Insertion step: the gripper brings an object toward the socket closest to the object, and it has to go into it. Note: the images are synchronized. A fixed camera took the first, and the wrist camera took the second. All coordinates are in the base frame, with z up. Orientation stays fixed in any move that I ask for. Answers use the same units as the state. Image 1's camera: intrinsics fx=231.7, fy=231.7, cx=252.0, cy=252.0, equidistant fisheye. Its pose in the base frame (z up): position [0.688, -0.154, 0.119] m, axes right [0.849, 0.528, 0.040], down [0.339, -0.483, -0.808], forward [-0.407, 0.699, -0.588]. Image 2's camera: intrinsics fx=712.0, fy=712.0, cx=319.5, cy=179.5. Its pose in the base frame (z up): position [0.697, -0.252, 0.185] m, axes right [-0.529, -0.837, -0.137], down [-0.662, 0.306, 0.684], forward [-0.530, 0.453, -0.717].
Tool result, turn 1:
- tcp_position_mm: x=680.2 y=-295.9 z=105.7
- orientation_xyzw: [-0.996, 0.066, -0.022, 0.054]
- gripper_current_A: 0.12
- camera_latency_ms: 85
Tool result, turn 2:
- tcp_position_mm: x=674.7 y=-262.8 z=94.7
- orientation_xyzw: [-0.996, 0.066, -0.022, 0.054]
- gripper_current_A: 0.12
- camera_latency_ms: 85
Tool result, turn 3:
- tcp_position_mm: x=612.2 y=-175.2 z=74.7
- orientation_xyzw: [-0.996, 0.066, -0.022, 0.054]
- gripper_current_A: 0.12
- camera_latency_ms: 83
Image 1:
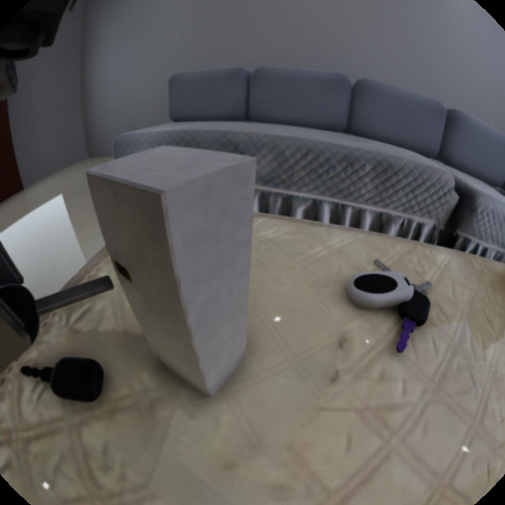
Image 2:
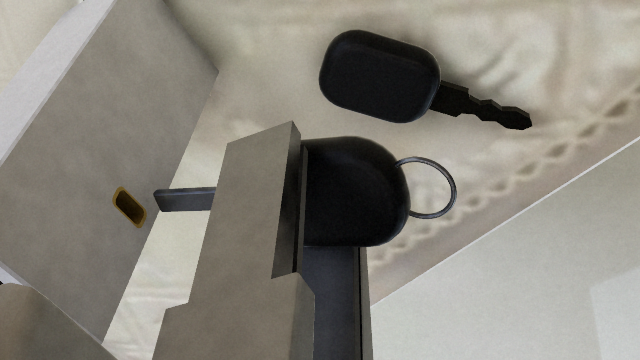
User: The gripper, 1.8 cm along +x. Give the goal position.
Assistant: x=630.2 y=-175.2 z=74.7

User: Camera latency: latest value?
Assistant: 83 ms
